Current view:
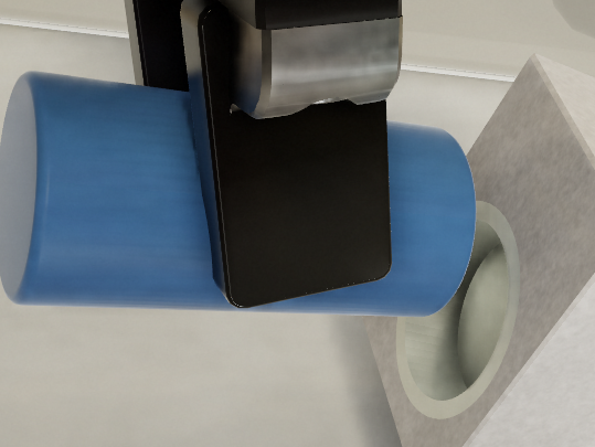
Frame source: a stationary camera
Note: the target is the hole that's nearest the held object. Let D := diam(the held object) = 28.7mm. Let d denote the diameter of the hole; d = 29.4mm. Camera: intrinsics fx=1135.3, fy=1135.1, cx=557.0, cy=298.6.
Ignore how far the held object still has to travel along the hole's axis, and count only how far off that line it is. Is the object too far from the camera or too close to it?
Too close to the camera, by 3 mm.

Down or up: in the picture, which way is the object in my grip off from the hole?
up

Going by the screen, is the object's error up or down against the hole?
The error is up on the screen.

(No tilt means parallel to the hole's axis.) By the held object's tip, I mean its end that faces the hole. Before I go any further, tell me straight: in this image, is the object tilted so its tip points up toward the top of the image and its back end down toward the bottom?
Yes

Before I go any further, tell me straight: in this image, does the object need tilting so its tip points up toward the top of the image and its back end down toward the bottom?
No

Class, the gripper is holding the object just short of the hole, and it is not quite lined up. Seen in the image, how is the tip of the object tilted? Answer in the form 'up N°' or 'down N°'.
up 9°
